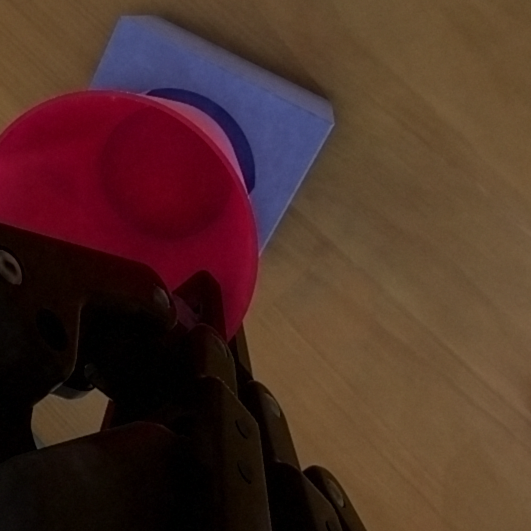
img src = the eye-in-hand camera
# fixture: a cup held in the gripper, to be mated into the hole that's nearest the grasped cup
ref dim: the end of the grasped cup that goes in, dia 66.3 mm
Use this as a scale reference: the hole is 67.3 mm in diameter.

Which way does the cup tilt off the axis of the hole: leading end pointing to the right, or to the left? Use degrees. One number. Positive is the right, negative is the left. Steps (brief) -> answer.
Leading end at [166, 170]
50 mm back along its center line: [135, 204]
If it were straight, that would be at [125, 212]
The difference has a component of 9.3 px to the right
At about 3.03 px/mm, that's 9.3 / 3.03 = 3.1 mm
Its tail end leans asin(3.1 / 50) = 4° that way, so its leading end points to the left
=> -4

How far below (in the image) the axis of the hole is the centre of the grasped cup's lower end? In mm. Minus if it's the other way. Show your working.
Leading end at [166, 170], hole at [171, 170]
Gap along the axis ≈ 4.0 mm
Pushed straight in, it lands at [169, 167]
Its miss has a component of 1.9 px toward the top of the picture
Scale that way ≈ 2.39 px/mm
Offset = 1.9 / 2.39 = 0.8 mm
=> -0.8

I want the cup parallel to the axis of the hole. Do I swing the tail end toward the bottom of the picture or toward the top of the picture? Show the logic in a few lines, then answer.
Leading end at [166, 170]
50 mm back along its center line: [135, 204]
If it were straight, that would be at [125, 212]
The difference has a component of 9.0 px toward the top of the picture
At about 3.07 px/mm, that's 9.0 / 3.07 = 2.9 mm
Its tail end leans asin(2.9 / 50) = 3° that way, so its leading end points toward the bottom of the picture
=> down

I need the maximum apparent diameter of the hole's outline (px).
168 px

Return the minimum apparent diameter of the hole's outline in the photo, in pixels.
154 px

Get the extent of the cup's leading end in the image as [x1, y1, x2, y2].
[99, 100, 237, 240]

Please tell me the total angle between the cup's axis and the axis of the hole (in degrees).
5°
